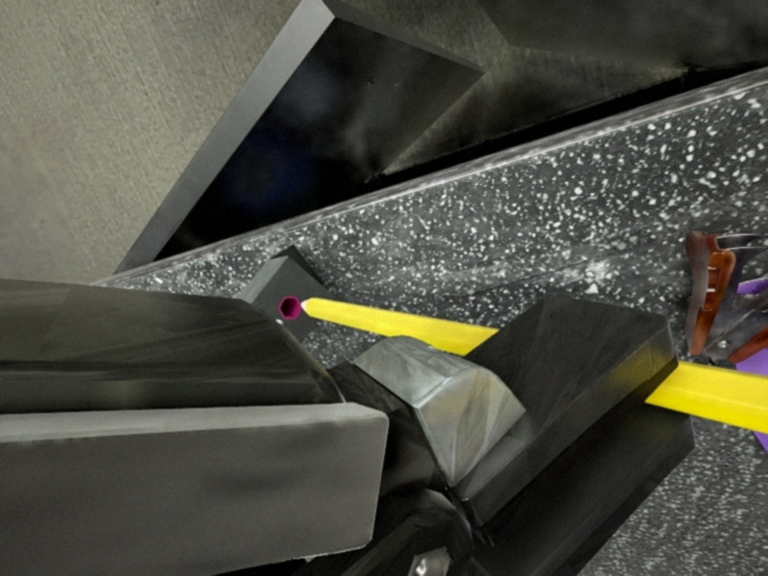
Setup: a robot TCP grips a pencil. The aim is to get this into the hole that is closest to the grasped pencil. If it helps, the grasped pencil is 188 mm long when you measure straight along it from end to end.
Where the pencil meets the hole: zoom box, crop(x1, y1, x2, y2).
crop(230, 240, 340, 350)
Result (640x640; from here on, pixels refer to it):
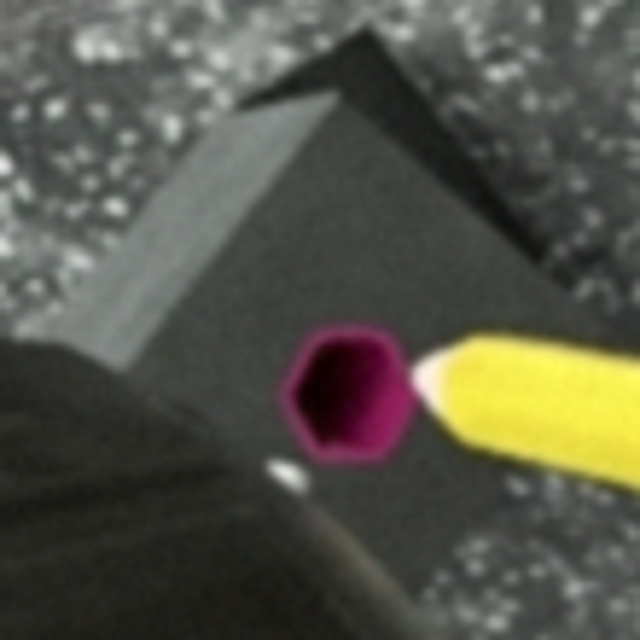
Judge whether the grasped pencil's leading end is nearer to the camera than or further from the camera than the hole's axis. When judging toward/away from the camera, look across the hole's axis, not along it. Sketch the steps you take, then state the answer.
Leading end at (405, 371), hole at (351, 395)
Gap along the axis ≈ 27.1 mm
Pushed straight in, it lands at (265, 366)
Its miss has a component of 87.9 px nearer to the camera
Scale that way ≈ 12.66 px/mm
Offset = 87.9 / 12.66 = 6.9 mm
Final answer: nearer
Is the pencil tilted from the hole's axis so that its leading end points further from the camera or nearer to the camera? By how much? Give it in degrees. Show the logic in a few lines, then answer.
Leading end at (405, 371)
20 mm back along its center line: (547, 402)
If it were straight, that would be at (537, 376)
The difference has a component of 12.8 px further from the camera
At about 15.31 px/mm, that's 12.8 / 15.31 = 0.8 mm
Its back end leans asin(0.8 / 20) = 2° that way, so its leading end points nearer to the camera
Final answer: nearer, 2°
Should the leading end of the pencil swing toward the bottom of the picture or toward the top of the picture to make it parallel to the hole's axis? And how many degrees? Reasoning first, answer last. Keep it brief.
Leading end at (405, 371)
20 mm back along its center line: (547, 402)
If it were straight, that would be at (537, 376)
The difference has a component of 24.9 px toward the bottom of the picture
At about 16.84 px/mm, that's 24.9 / 16.84 = 1.5 mm
Its back end leans asin(1.5 / 20) = 4° that way, so its leading end points toward the top of the picture
Final answer: down, 4°
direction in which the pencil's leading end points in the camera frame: [-0.58, -0.06, 0.81]
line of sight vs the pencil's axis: 25°
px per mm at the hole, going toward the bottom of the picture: 13.0
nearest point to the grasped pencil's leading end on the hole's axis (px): (500, 404)
